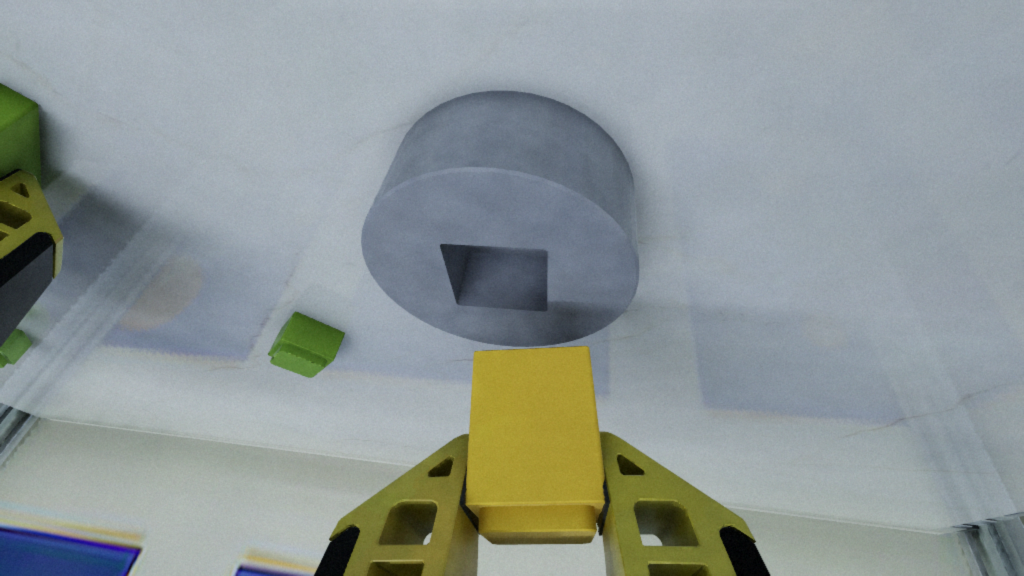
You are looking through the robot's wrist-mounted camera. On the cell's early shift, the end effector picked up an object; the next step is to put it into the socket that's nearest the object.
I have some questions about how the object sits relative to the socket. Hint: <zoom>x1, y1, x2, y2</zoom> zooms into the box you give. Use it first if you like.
<zoom>280, 146, 710, 576</zoom>
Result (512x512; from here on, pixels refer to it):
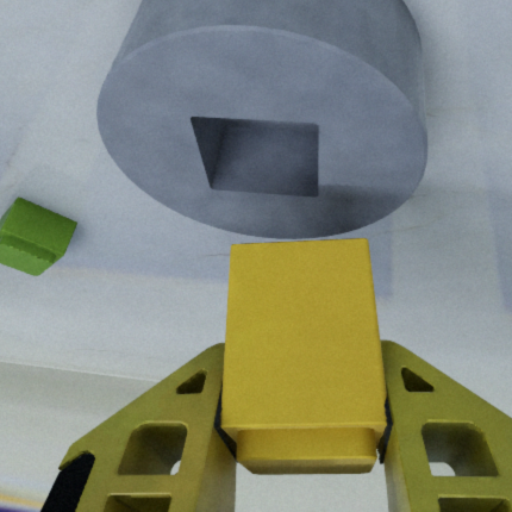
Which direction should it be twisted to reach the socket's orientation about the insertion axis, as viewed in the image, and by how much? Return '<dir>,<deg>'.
clockwise,2
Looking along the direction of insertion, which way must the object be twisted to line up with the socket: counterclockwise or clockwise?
clockwise
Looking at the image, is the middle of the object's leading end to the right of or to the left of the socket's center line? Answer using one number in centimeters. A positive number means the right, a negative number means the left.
1.57
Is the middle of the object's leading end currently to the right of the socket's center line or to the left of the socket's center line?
right
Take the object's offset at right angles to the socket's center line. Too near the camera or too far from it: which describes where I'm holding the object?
Too far from it.
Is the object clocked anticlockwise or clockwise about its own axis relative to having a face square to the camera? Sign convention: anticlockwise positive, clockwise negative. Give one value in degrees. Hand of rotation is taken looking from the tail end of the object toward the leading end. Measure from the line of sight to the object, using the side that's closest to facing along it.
2
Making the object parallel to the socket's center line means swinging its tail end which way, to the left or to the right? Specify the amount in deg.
left, 8°
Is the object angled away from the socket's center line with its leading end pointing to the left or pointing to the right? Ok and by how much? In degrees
left, 8°
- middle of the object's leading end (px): x=302, y=270
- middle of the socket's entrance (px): x=258, y=160
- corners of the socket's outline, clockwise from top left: x=189, y=116, x=318, y=123, x=318, y=197, x=210, y=189
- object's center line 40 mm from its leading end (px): x=308, y=448
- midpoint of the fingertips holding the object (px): x=304, y=332
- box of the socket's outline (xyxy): [189, 116, 318, 197]
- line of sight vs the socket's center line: 53°
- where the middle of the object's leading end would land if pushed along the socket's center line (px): x=312, y=177
